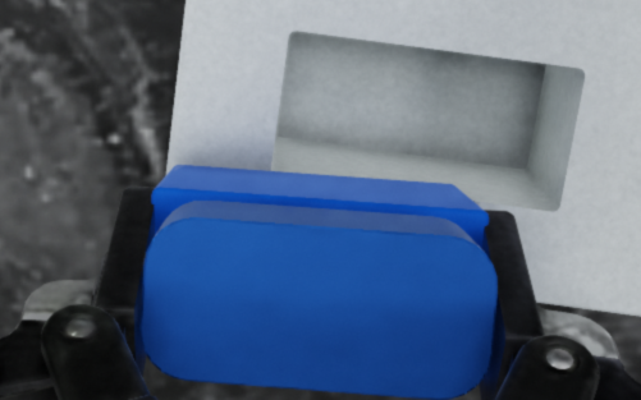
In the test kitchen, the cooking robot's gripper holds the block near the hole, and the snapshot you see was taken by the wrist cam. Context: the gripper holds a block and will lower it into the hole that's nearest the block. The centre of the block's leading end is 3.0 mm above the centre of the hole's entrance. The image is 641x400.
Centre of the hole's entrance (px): x=425, y=122
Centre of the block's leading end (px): x=309, y=244
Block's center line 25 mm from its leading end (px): x=312, y=267
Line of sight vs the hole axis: 14.5°
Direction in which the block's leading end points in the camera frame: [0.03, -0.05, 1.00]
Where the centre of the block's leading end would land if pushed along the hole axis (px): x=309, y=239
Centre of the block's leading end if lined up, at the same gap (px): x=427, y=125
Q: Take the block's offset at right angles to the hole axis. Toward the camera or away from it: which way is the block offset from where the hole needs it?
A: Away
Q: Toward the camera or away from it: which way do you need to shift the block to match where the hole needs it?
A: Toward
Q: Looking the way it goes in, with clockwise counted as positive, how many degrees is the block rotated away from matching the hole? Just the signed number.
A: -3.6
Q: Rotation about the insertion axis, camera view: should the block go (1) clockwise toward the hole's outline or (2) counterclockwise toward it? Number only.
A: 1
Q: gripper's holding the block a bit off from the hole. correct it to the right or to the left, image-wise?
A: to the right
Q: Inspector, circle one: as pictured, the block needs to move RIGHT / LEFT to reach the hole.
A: Right
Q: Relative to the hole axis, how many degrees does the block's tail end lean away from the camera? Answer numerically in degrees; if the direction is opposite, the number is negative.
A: -8.2
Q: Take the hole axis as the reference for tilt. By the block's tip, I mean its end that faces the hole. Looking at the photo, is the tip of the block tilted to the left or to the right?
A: To the left.
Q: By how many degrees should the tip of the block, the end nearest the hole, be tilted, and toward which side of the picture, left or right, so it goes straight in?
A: 2.8° to the right
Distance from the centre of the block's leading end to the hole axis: 37.1 mm
